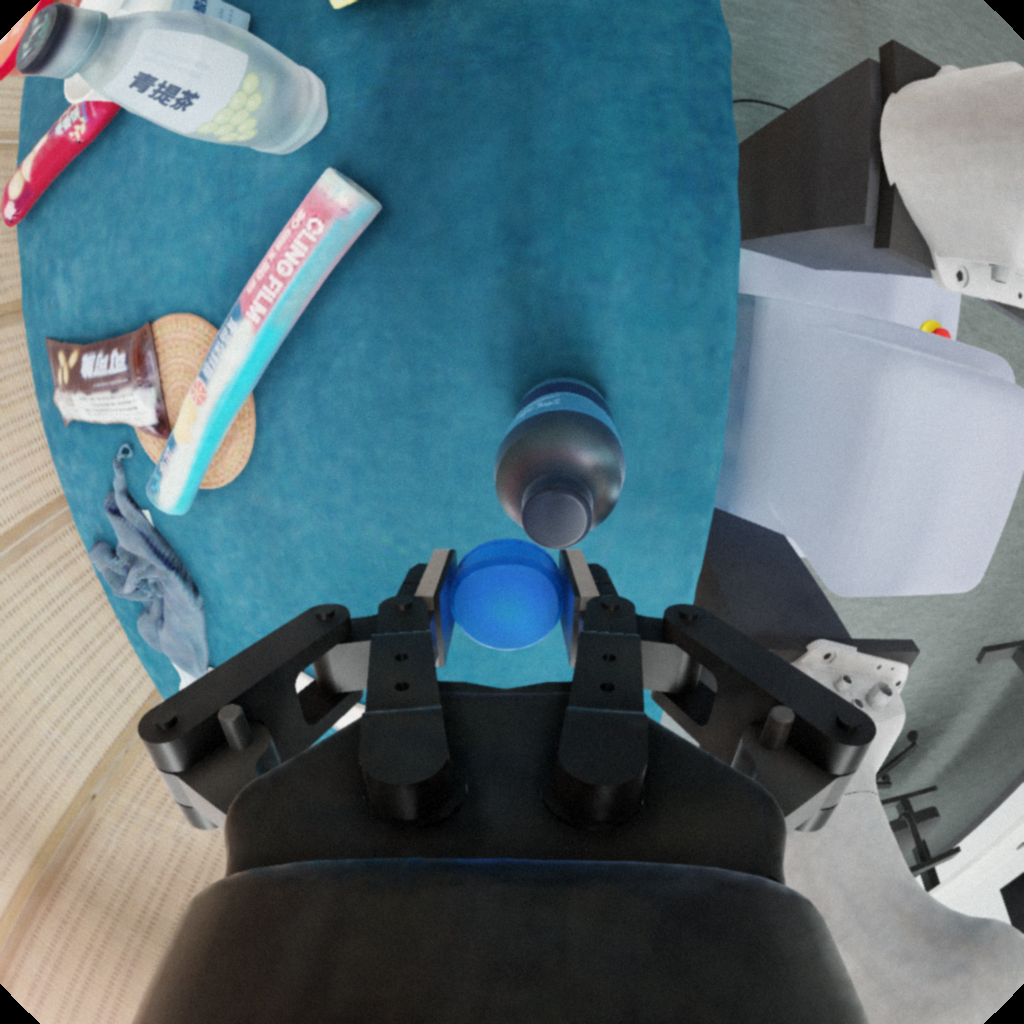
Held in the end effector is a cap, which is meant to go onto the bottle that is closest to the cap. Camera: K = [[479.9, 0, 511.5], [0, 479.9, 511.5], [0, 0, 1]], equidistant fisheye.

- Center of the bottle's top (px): x=556, y=521
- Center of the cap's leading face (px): x=507, y=584
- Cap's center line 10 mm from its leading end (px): x=507, y=599
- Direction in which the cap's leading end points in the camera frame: [-0.01, -0.31, 0.95]
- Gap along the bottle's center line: 38.9 mm
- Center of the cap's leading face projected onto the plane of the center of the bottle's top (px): x=519, y=526
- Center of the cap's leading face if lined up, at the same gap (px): x=552, y=579

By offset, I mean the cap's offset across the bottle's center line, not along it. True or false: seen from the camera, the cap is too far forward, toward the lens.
False

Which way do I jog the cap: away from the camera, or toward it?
toward

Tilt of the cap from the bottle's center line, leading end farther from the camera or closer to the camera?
Farther
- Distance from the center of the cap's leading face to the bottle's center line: 14.8 mm
